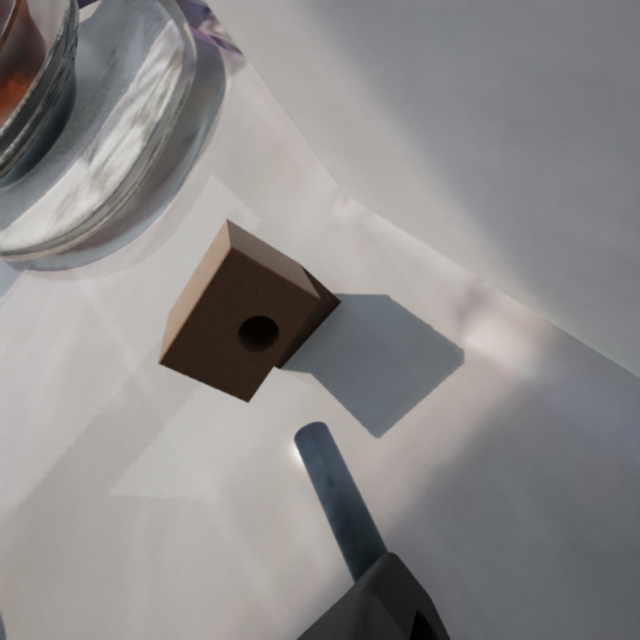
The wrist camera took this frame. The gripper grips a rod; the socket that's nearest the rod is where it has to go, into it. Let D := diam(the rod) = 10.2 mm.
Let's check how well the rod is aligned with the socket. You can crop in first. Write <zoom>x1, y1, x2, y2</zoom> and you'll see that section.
<zoom>100, 160, 470, 530</zoom>
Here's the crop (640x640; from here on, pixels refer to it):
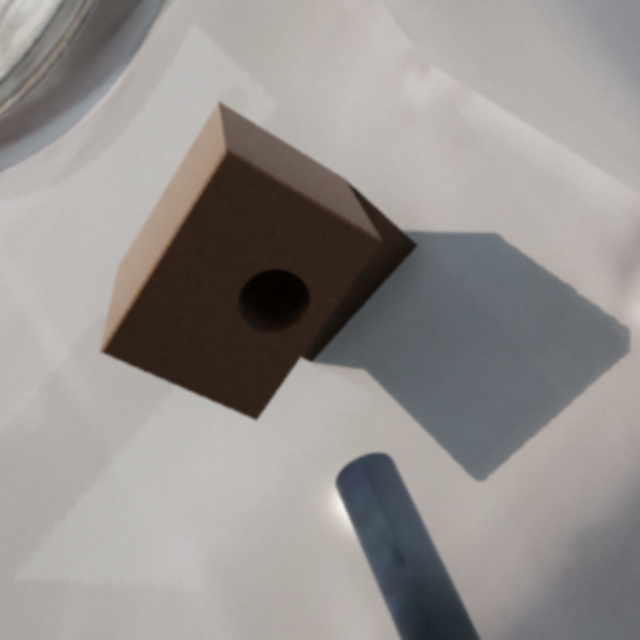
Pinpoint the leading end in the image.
[362, 467]
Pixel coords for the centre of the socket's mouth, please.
[274, 302]
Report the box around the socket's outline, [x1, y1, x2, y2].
[238, 269, 310, 333]
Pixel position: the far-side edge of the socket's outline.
[283, 332]
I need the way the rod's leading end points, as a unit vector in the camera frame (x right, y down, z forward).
[-0.40, -0.70, 0.60]
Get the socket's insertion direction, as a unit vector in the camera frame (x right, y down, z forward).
[-0.22, -0.40, 0.89]
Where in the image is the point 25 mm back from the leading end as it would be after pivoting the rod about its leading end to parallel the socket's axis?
[398, 583]
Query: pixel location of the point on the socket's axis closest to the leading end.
[286, 356]
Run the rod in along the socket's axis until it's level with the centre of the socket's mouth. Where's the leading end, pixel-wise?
[342, 405]
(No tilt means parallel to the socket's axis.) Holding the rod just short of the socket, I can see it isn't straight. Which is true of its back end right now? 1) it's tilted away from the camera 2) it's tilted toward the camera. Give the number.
1
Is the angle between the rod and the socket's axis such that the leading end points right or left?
left
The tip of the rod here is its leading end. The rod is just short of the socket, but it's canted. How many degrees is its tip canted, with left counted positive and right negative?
+7°
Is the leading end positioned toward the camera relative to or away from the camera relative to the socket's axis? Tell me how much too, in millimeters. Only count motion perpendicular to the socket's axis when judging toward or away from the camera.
away, 24.0 mm
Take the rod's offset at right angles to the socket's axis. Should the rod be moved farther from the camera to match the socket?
No
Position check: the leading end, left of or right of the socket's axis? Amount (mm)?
right, 6.7 mm
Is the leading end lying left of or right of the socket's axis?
right
